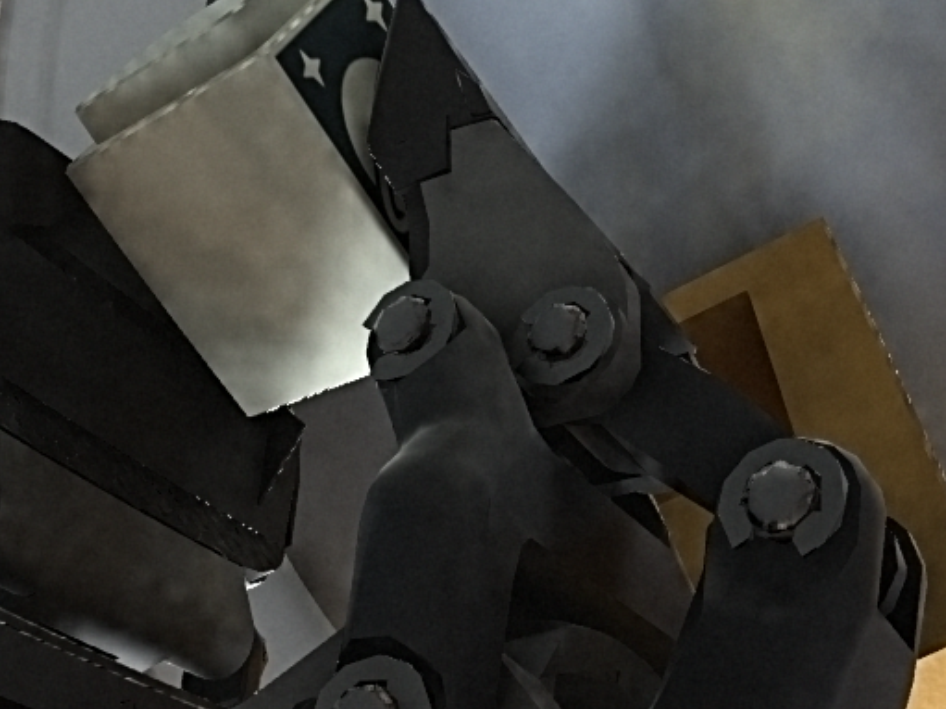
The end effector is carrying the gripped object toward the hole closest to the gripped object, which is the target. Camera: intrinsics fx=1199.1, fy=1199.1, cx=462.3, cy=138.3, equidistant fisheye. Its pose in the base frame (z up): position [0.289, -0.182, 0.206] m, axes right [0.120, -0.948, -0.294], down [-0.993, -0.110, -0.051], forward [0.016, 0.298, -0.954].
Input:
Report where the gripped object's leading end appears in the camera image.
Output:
[388, 307]
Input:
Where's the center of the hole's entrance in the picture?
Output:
[654, 413]
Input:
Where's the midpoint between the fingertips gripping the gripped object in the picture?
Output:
[285, 127]
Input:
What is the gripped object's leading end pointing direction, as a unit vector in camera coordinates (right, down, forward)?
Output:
[0.52, 0.81, 0.26]
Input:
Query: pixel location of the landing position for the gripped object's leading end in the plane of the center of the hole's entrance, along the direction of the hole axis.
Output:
[519, 479]
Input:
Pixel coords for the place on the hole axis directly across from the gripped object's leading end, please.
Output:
[534, 229]
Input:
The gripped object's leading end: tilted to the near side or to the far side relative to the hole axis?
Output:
near side
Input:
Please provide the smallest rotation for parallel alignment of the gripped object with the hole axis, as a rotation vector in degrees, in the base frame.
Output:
[4, -5, -1]
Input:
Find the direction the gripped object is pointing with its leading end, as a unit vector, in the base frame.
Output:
[-0.74, -0.51, -0.45]
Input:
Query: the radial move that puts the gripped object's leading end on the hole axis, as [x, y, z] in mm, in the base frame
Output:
[11.7, -16.6, -1.0]
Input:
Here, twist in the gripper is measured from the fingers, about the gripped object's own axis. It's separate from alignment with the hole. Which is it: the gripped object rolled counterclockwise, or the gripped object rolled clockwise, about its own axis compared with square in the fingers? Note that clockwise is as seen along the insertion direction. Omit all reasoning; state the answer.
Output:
clockwise
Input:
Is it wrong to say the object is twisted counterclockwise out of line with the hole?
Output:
Yes
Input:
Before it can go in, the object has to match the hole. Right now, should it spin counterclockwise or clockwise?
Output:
counterclockwise
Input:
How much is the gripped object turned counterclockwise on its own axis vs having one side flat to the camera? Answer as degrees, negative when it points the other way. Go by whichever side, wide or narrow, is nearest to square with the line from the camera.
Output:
-34
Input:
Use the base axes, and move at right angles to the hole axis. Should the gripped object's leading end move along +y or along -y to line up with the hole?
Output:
-y
